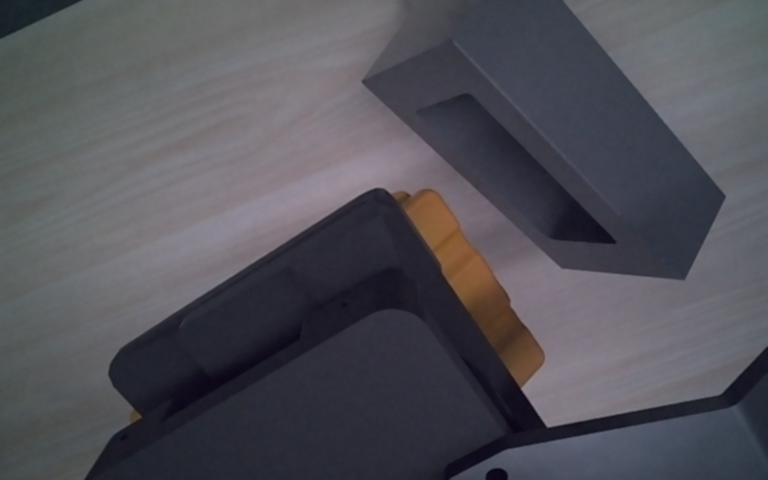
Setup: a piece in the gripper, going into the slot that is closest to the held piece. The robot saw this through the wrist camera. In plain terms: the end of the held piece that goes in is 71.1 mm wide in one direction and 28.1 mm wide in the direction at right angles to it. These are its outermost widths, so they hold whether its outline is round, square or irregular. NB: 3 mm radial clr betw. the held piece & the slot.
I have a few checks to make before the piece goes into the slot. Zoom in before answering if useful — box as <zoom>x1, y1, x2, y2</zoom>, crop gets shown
<zoom>240, 0, 670, 430</zoom>
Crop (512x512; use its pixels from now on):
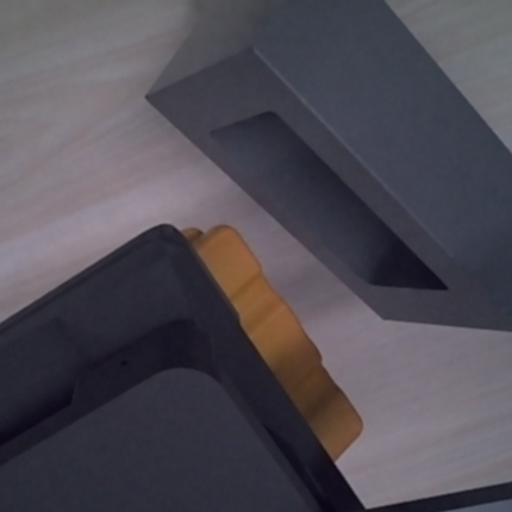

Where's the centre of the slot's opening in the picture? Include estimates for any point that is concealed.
[328, 211]

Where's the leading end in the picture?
[277, 323]

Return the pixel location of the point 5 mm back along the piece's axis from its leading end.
[265, 335]

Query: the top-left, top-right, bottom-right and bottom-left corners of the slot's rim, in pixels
[204, 131], [273, 109], [452, 291], [369, 287]

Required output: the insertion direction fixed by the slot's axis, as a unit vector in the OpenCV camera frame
[0.53, -0.81, 0.25]

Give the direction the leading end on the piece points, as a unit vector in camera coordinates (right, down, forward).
[0.73, -0.62, 0.29]

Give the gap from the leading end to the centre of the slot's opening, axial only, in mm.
36.3 mm

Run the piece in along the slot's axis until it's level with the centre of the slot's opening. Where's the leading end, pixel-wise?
[340, 218]

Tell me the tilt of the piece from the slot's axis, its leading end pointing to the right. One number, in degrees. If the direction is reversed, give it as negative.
15

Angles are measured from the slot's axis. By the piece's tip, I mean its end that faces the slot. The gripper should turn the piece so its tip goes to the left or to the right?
So the tip goes to the left.

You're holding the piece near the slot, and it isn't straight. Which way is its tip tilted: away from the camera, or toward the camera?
away

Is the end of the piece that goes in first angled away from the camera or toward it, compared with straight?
away

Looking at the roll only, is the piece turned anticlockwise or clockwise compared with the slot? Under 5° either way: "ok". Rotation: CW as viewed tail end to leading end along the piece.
ok

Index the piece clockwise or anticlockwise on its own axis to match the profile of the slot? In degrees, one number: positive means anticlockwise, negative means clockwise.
-1
